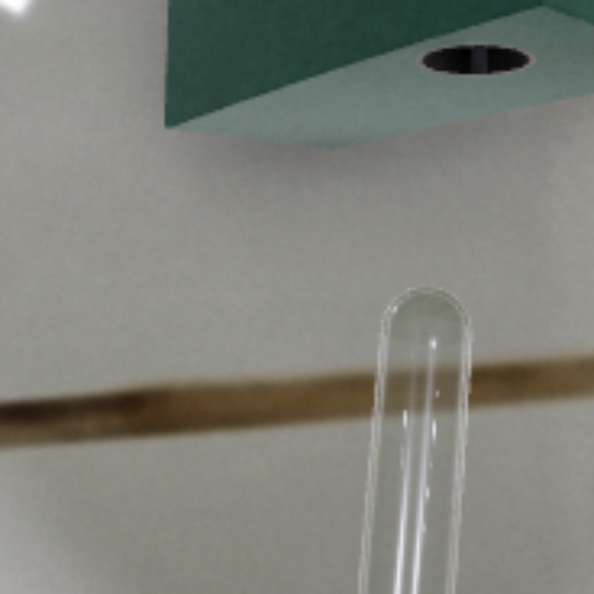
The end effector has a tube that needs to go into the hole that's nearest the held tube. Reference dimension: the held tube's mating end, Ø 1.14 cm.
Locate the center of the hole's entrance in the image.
(475, 60)
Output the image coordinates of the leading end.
(429, 289)
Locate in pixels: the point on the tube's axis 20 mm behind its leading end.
(417, 445)
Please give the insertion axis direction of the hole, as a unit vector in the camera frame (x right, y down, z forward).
[-0.01, -1.00, -0.03]
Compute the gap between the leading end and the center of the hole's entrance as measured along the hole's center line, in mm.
29.1
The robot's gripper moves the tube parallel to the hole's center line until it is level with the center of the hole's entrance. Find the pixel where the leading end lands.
(426, 64)
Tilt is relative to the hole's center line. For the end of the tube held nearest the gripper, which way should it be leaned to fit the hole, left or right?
right
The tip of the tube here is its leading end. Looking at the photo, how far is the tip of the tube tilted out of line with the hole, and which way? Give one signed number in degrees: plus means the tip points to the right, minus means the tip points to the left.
4°
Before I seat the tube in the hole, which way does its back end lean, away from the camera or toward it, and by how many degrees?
Toward the camera, by 18 degrees.
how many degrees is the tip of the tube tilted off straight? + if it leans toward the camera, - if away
-18°
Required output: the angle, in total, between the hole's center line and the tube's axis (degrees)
19
